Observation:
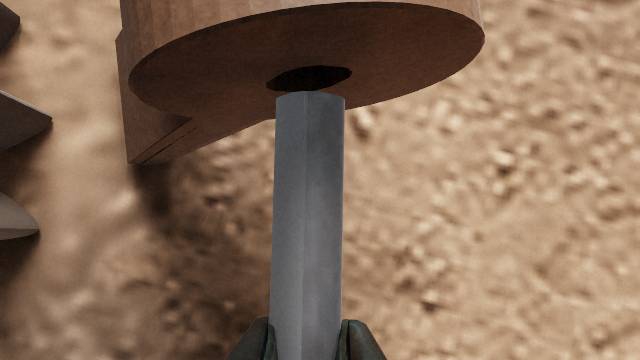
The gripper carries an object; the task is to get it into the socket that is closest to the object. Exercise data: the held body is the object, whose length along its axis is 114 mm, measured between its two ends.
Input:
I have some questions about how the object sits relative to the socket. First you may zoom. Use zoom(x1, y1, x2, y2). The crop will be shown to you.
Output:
zoom(180, 0, 520, 340)
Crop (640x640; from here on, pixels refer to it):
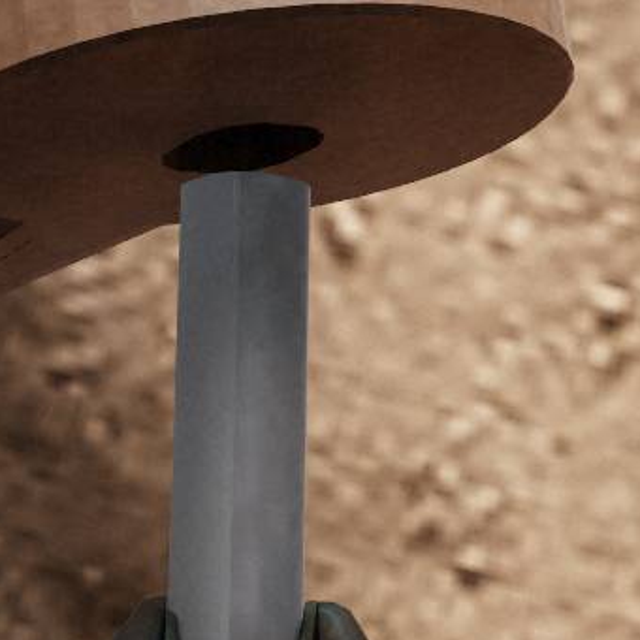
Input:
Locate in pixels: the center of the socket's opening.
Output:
(242, 150)
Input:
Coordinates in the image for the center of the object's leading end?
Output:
(245, 189)
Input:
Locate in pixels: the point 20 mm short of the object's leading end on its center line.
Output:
(240, 397)
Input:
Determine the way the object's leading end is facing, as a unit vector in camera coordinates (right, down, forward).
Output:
[0.02, -0.99, 0.11]
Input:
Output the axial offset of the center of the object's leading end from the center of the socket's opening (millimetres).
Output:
4.8
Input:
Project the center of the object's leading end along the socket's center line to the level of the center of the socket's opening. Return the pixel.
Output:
(238, 140)
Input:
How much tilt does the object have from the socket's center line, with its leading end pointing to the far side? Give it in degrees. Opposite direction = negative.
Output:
0.8
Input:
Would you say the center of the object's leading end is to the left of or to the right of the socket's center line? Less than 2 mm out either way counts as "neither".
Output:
neither
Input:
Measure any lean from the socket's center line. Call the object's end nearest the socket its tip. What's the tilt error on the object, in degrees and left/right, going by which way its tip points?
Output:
8.8° right
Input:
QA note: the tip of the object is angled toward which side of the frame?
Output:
Right
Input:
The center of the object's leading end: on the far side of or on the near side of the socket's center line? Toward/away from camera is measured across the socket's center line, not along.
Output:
near side
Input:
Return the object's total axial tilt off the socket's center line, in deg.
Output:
8.9
